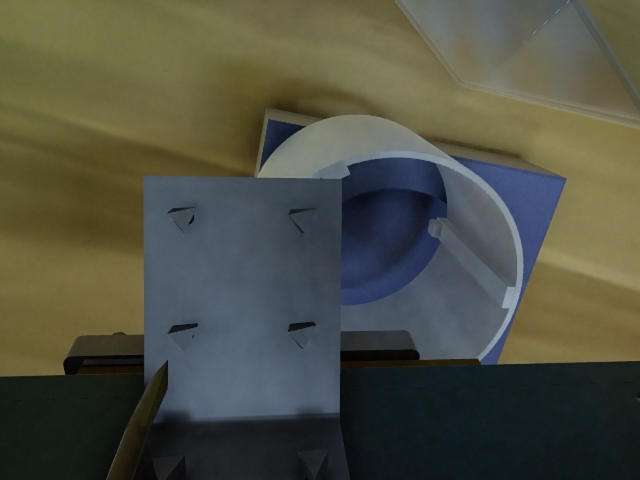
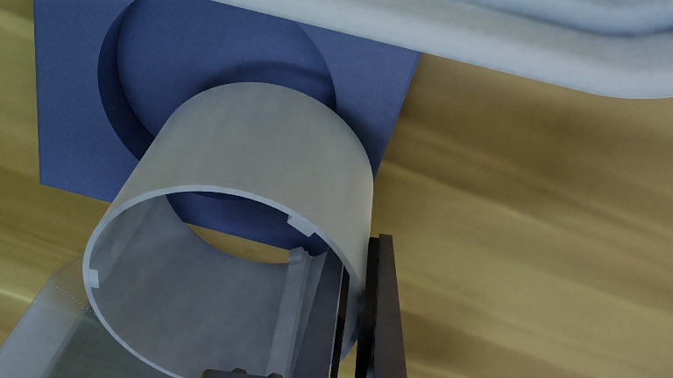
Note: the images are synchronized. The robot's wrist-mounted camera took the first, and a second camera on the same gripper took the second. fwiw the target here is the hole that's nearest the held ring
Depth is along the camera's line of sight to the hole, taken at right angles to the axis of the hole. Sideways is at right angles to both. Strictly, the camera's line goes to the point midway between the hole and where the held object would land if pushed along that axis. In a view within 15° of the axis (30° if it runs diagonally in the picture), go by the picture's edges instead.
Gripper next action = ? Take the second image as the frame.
Move the held ring 27 mm to the left and 22 mm toward the viewer. Then guide it straight in.
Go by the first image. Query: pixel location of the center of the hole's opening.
(386, 283)
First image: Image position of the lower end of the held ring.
(351, 219)
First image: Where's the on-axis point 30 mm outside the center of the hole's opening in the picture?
(405, 317)
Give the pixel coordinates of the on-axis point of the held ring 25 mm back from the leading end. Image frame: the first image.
(363, 242)
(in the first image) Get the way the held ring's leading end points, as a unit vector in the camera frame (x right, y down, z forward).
[-0.10, -0.37, 0.92]
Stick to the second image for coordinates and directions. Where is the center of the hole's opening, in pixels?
(216, 103)
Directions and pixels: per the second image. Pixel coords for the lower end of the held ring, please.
(262, 183)
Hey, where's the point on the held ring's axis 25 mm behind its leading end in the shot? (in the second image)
(249, 224)
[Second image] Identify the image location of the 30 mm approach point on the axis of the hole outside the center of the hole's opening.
(191, 148)
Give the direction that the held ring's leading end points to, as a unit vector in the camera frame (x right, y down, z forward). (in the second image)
[0.09, -0.56, 0.82]
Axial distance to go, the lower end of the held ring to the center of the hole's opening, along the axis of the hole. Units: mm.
3 mm
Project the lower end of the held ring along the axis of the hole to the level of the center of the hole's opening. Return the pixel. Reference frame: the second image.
(264, 179)
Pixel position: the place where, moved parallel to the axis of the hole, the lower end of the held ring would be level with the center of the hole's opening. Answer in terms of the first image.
(350, 217)
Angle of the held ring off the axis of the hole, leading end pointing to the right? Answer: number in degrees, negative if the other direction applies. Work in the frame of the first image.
1
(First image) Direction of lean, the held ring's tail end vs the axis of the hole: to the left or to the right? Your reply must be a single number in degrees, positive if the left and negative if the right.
1
